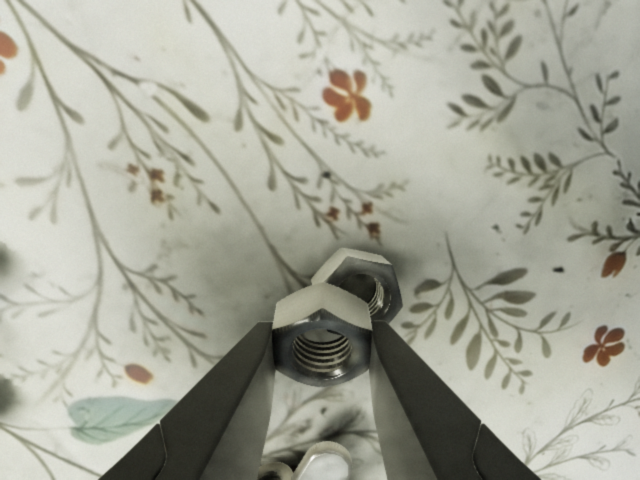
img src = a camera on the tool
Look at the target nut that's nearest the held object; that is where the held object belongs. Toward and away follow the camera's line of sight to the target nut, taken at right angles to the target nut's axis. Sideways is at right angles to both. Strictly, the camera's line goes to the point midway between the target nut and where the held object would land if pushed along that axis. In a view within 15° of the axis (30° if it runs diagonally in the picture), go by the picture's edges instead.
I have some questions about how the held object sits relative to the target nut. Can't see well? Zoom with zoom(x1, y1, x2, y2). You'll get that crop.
zoom(180, 200, 460, 480)
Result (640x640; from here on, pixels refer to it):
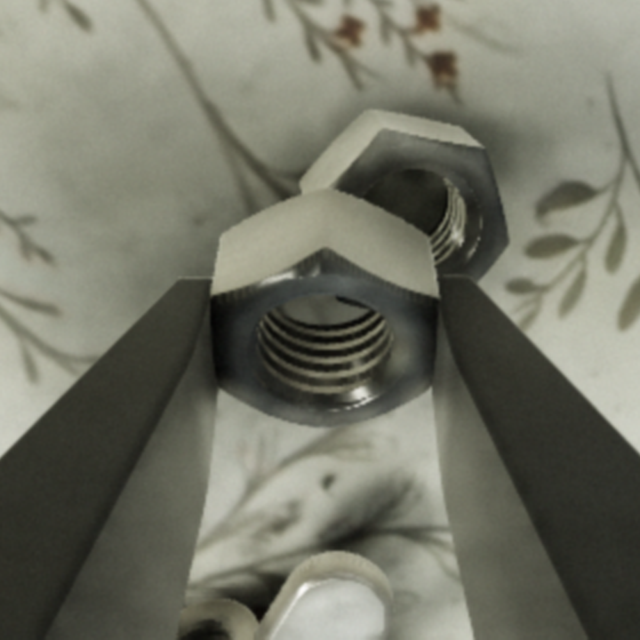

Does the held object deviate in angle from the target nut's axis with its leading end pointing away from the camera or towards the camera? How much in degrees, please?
12° towards

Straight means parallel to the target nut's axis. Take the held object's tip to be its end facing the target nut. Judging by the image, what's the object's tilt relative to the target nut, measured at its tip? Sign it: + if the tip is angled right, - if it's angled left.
14°

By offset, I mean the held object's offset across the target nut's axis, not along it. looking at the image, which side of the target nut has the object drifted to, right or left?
left

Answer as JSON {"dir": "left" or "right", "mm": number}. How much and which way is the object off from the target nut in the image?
{"dir": "left", "mm": 11.6}

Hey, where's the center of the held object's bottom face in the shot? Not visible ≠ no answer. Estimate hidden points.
(324, 272)

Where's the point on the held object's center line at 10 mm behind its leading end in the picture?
(324, 339)

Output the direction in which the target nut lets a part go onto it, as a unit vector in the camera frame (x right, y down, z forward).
[-0.13, -0.22, 0.97]

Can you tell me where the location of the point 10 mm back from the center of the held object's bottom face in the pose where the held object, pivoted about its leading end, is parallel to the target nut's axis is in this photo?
(337, 316)

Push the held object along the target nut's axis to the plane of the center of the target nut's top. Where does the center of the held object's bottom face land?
(319, 257)
